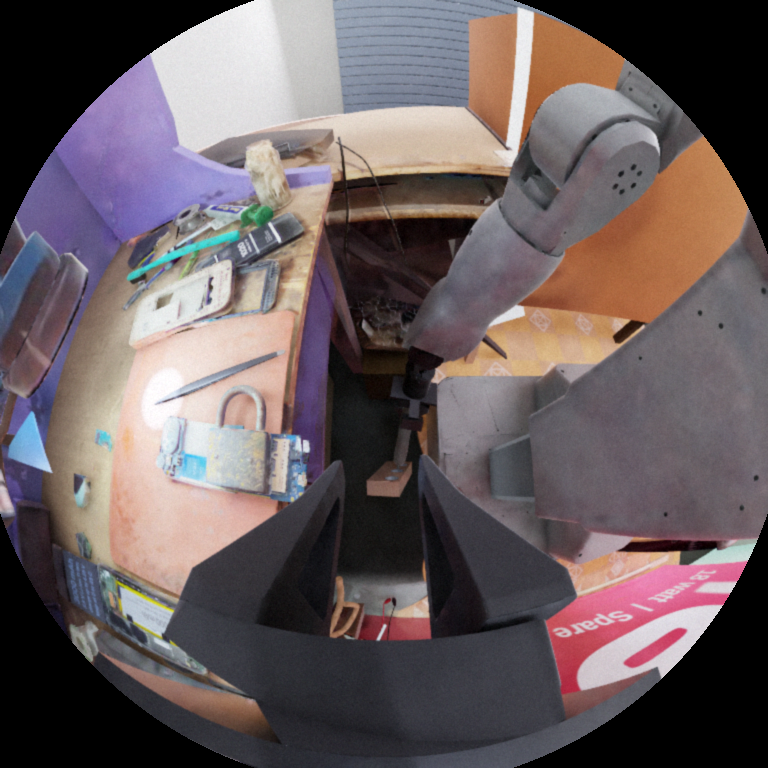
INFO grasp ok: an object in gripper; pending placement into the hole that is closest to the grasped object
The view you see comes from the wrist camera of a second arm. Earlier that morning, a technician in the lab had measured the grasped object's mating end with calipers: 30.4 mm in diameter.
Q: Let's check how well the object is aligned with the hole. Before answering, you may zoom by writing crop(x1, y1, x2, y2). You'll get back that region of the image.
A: crop(380, 410, 480, 510)
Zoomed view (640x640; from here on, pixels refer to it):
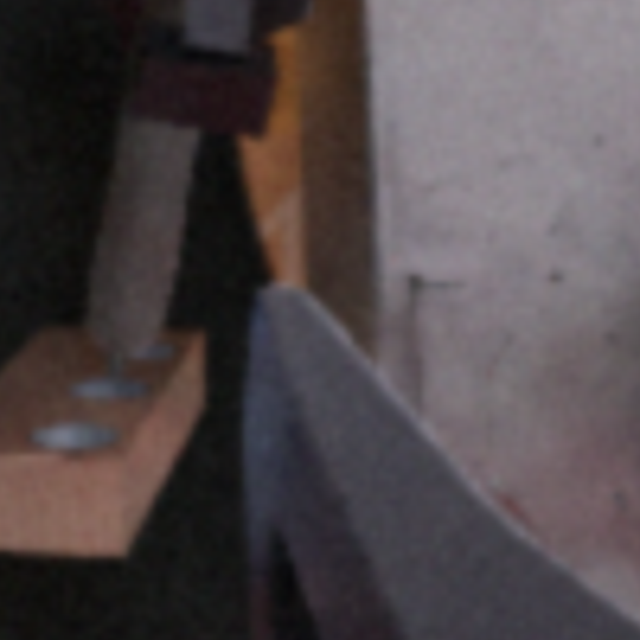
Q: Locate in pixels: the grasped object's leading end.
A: (113, 378)
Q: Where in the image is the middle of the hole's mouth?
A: (110, 389)
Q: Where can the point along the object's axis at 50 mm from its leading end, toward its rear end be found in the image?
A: (134, 265)
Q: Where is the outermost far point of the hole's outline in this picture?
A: (110, 380)
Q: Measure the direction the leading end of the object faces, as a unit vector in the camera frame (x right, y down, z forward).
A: [-0.16, 0.98, 0.11]
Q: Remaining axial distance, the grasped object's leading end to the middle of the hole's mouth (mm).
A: Unclear at this size: roughly 0 to 38 mm. A closer look would settle it.
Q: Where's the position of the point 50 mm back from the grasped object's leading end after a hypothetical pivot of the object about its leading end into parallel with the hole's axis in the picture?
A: (111, 259)
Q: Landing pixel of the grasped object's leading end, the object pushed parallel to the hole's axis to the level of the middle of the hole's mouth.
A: (113, 390)
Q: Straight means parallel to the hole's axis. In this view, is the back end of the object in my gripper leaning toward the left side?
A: No
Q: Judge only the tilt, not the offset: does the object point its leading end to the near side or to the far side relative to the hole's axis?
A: Far side
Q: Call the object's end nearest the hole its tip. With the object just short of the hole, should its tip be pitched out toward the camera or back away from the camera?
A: Out toward the camera
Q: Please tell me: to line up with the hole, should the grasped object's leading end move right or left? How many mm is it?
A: Can't tell exactly from this view: somewhere between 4.0 mm left and 8.0 mm right. A closer look or another angle would help.
